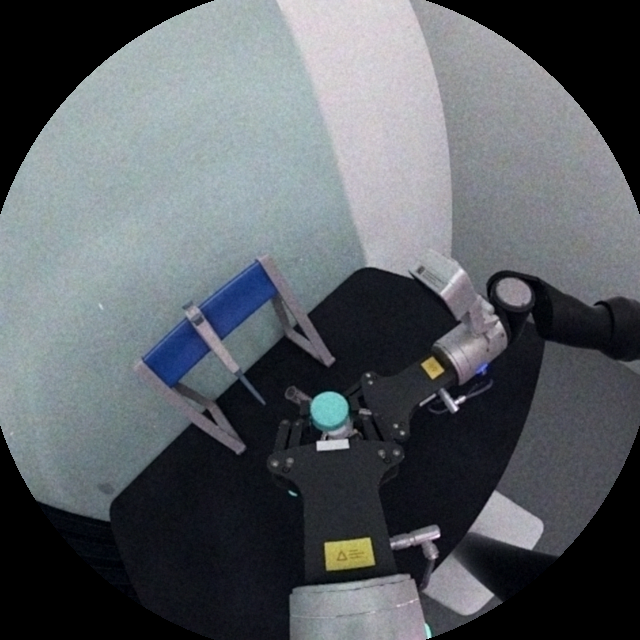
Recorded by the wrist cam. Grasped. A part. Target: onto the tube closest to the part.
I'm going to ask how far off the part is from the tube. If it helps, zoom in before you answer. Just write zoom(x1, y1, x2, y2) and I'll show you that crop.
zoom(270, 350, 370, 450)
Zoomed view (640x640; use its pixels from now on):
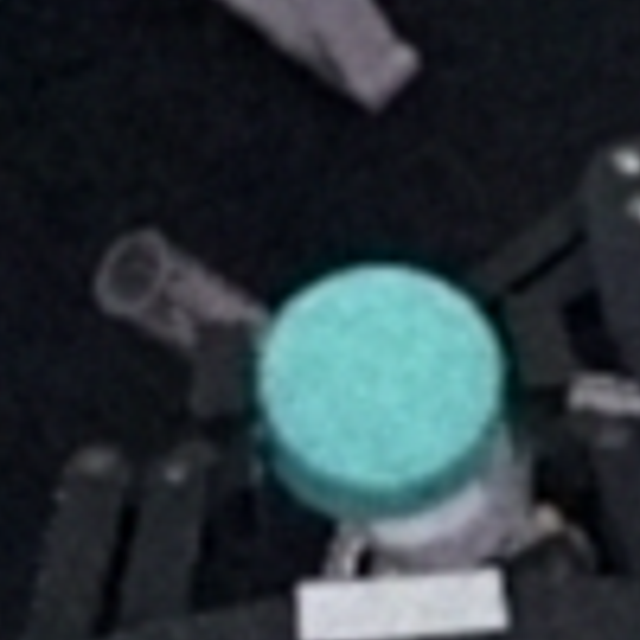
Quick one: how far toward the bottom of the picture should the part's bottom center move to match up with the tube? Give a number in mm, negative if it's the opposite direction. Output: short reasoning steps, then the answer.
Bottom at (379, 409), tube at (411, 466)
Gap along the axis ≈ 31.0 mm
Pushed straight on, it lands at (427, 475)
Its miss has a component of 10.5 px toward the bottom of the picture
Scale that way ≈ 5.8 px/mm
Offset = 10.5 / 5.8 = 1.8 mm
=> -1.8
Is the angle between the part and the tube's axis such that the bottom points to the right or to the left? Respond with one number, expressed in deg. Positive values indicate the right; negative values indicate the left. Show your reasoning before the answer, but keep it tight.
Bottom at (379, 409)
10 mm back along its center line: (379, 384)
If it were straight, that would be at (361, 384)
The difference has a component of 18.2 px to the right
At about 7.28 px/mm, that's 18.2 / 7.28 = 2.5 mm
Its top leans asin(2.5 / 10) = 14° that way, so its bottom points to the left
=> -14
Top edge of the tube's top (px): (408, 386)
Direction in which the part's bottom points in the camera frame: [0.03, 0.69, 0.73]
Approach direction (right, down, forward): [0.28, 0.67, 0.68]
